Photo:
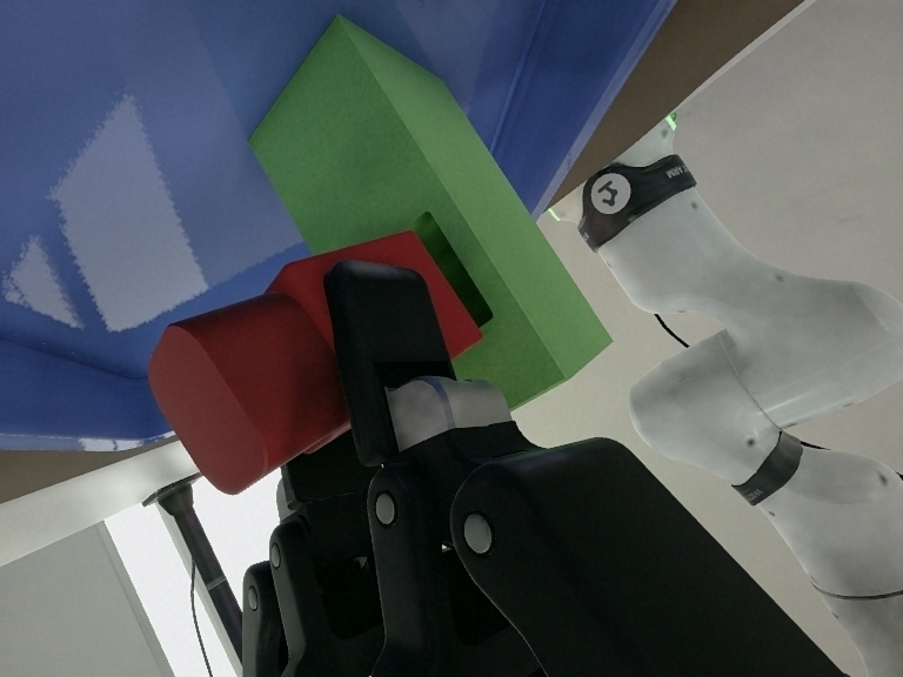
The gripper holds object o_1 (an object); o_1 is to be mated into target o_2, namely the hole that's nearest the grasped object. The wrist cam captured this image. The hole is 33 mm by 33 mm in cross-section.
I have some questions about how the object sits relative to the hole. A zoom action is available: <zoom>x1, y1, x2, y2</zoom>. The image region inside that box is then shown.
<zoom>80, 50, 530, 500</zoom>
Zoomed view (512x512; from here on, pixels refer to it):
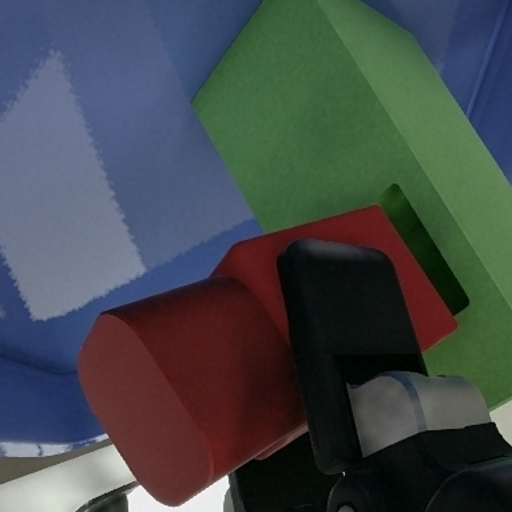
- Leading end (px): (376, 299)
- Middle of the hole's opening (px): (383, 281)
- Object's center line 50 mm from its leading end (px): (181, 395)
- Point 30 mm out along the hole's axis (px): (297, 294)
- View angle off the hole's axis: 33.2°
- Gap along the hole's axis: 5.5 mm
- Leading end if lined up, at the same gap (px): (370, 283)
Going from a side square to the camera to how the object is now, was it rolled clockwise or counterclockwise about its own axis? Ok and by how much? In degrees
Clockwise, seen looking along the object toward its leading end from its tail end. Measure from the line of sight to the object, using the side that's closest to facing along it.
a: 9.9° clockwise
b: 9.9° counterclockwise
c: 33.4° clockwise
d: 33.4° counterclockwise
b
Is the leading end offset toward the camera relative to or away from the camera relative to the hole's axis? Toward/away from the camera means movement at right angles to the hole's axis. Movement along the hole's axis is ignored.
Toward
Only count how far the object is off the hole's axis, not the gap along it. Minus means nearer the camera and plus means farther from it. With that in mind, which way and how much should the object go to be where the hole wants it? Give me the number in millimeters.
+1.0 mm
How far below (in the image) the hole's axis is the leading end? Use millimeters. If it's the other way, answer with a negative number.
3.8
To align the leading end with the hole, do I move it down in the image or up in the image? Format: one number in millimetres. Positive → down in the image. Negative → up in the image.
-3.8
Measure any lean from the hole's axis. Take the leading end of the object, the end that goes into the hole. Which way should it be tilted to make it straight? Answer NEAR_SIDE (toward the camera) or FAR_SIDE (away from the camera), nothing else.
FAR_SIDE
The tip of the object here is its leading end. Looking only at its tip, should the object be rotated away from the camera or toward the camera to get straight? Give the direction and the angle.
Away from the camera, 7.8°
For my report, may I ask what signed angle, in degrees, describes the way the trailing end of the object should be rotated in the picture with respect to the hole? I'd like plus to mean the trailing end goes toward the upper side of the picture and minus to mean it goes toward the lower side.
+10.4°
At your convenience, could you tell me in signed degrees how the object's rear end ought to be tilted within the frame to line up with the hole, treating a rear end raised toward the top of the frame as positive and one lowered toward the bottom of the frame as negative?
+10.4°
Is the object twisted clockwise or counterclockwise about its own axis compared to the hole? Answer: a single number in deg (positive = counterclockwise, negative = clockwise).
-1.4
